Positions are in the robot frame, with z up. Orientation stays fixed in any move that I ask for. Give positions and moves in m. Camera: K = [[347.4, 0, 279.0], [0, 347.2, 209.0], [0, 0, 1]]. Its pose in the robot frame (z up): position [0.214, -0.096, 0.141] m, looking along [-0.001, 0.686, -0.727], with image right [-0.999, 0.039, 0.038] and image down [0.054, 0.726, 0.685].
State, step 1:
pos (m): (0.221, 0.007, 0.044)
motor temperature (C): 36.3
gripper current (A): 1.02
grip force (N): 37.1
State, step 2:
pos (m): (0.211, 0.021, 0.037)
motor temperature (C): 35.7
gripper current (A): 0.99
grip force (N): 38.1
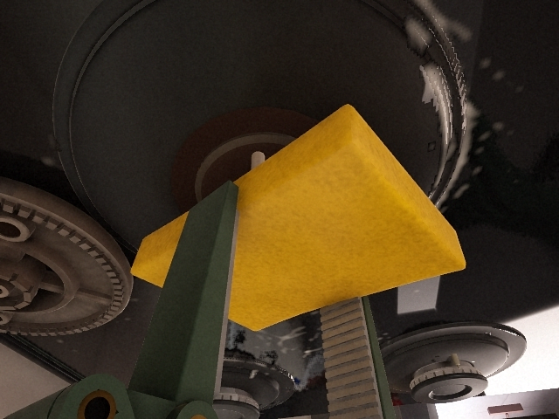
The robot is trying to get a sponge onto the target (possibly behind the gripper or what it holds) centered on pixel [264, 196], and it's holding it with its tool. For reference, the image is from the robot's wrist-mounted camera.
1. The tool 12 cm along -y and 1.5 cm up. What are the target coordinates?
(0.211, -0.099, 0.052)
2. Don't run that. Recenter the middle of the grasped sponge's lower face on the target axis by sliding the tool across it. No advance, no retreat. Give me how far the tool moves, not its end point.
(0.010, -0.005, 0.000)
